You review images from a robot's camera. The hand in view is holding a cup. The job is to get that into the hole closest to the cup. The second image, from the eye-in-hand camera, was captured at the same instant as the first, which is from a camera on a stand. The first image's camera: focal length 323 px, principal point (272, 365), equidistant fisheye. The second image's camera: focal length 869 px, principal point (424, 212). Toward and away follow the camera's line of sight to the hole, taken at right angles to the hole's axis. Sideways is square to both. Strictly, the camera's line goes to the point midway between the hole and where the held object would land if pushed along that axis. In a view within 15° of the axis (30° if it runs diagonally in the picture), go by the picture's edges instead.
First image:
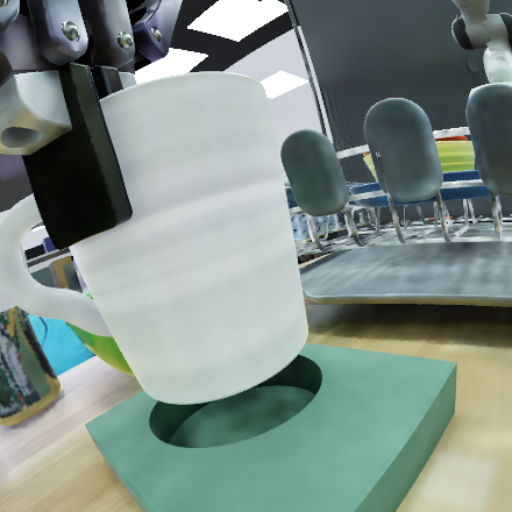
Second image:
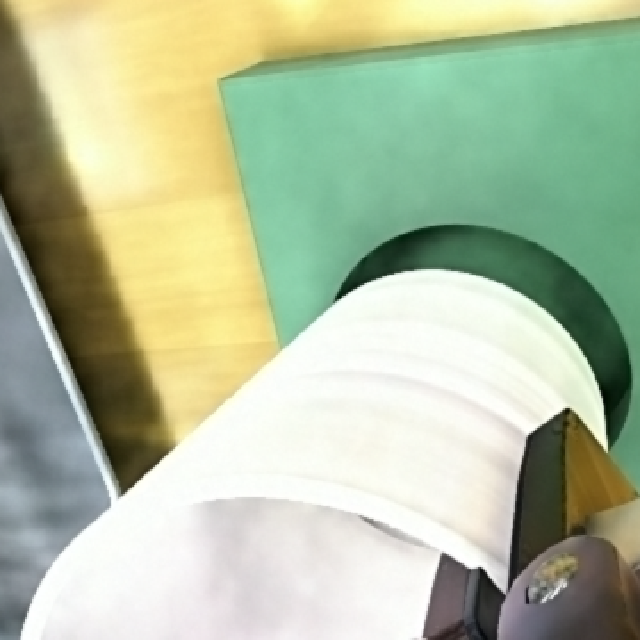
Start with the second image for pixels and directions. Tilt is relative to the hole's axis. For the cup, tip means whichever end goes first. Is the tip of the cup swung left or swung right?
It's swung left.
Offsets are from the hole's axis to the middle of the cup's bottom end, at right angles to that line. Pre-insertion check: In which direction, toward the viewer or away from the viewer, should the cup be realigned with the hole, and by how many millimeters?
Toward the viewer, 2.9 mm
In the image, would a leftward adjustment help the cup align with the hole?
No
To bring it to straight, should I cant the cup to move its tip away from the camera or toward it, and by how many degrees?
Tip toward the camera, 7.5°
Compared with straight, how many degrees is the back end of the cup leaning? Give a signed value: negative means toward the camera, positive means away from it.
-7.5°
